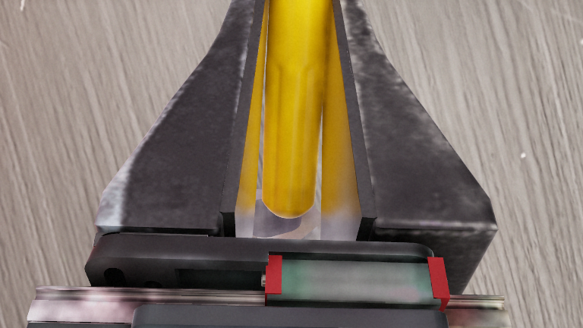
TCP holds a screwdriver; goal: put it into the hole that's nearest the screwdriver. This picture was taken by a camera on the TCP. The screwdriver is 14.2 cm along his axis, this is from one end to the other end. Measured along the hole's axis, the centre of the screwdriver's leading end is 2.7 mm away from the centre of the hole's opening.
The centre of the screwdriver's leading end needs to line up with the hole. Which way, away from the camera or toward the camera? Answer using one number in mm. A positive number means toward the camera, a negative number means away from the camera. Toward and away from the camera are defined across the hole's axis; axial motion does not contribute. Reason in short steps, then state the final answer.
Leading end at [288, 214], hole at [268, 216]
Gap along the axis ≈ 2.7 mm
Pushed straight in, it lands at [288, 221]
Its miss has a component of 6.5 px toward the camera
Scale that way ≈ 1.85 px/mm
Offset = 6.5 / 1.85 = 3.5 mm
Answer: -3.5
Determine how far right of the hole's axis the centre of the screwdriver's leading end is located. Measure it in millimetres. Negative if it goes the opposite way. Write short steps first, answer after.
Leading end at [288, 214], hole at [268, 216]
Gap along the axis ≈ 2.7 mm
Pushed straight in, it lands at [288, 221]
Its miss has a component of 19.3 px right
Scale that way ≈ 3.24 px/mm
Offset = 19.3 / 3.24 = 6.0 mm
Answer: 6.0
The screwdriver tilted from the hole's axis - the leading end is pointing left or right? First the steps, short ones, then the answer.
Leading end at [288, 214]
50 mm back along its center line: [296, 53]
If it were straight, that would be at [283, 57]
The difference has a component of 13.0 px right
At about 3.76 px/mm, that's 13.0 / 3.76 = 3.5 mm
Its tail end leans asin(3.5 / 50) = 4° that way, so its leading end points left
Answer: left
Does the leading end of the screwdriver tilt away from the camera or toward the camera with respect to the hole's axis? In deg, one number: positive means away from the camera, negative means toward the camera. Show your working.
Leading end at [288, 214]
50 mm back along its center line: [296, 53]
If it were straight, that would be at [283, 57]
The difference has a component of 4.1 px away from the camera
At about 1.27 px/mm, that's 4.1 / 1.27 = 3.2 mm
Its tail end leans asin(3.2 / 50) = 4° that way, so its leading end points toward the camera
Answer: -4
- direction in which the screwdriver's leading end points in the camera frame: [-0.05, 0.90, 0.43]
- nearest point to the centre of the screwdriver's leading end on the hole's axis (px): [268, 208]
